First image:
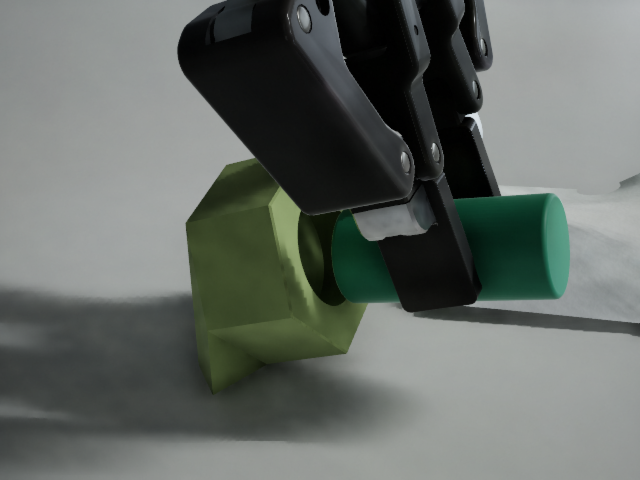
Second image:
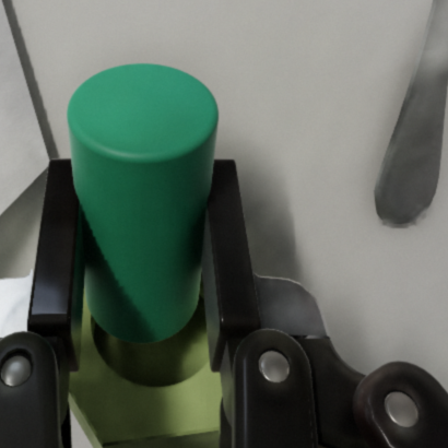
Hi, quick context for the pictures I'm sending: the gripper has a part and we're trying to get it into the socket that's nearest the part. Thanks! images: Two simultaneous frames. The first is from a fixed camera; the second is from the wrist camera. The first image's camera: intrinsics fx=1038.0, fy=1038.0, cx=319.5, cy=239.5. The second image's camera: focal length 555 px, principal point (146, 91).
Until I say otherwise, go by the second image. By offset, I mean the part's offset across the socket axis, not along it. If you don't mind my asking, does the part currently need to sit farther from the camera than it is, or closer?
closer

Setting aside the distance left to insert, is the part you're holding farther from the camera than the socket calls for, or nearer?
Farther

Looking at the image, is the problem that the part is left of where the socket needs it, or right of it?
It's left of it.

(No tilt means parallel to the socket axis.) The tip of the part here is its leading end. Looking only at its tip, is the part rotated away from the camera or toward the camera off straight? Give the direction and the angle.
Toward the camera, 7.4°

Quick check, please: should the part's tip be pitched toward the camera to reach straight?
No
